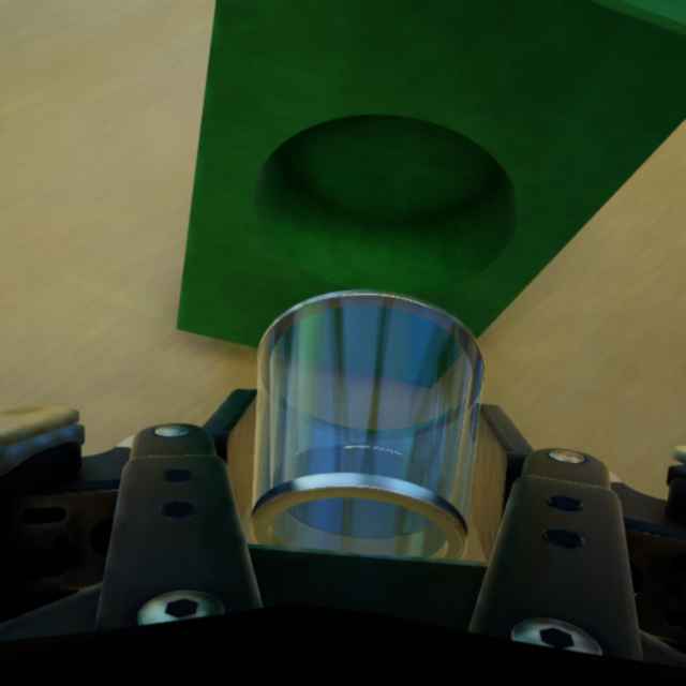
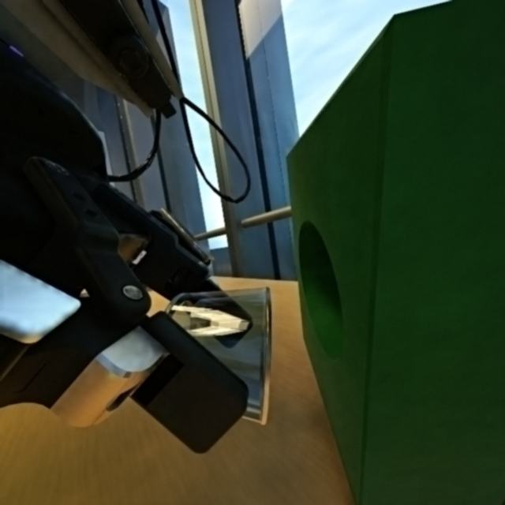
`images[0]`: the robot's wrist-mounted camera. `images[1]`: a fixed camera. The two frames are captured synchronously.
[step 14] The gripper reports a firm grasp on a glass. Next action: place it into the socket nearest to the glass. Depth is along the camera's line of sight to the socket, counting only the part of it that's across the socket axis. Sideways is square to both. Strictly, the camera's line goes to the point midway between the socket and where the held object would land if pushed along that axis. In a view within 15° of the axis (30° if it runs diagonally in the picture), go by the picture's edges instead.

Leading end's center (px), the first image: [370, 370]
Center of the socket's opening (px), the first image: [383, 218]
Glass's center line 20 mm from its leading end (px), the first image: [364, 447]
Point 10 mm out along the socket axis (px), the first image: [379, 257]
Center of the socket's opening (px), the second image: [313, 285]
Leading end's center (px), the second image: [266, 345]
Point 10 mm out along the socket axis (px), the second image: [289, 288]
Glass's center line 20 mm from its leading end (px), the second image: [220, 341]
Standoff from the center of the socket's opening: 23.3 mm
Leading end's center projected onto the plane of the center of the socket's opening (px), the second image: [321, 339]
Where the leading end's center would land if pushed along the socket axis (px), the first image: [379, 284]
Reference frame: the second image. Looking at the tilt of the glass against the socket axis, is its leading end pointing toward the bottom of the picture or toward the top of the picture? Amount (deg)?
Down, 10 deg
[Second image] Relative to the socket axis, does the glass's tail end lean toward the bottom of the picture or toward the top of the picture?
Up
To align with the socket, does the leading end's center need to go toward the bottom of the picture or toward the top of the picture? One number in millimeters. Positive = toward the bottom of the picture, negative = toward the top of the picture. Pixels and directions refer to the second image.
-21.3
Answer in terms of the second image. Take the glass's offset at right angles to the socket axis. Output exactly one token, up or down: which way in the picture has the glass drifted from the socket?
down
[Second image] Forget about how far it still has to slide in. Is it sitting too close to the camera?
No
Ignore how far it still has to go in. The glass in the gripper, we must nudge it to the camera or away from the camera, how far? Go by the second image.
To the camera, 9.1 mm.
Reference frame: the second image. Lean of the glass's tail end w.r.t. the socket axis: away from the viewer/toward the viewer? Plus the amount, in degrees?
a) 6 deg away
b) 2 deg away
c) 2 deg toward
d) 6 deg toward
d
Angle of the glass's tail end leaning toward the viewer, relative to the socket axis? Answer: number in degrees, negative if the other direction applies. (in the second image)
6
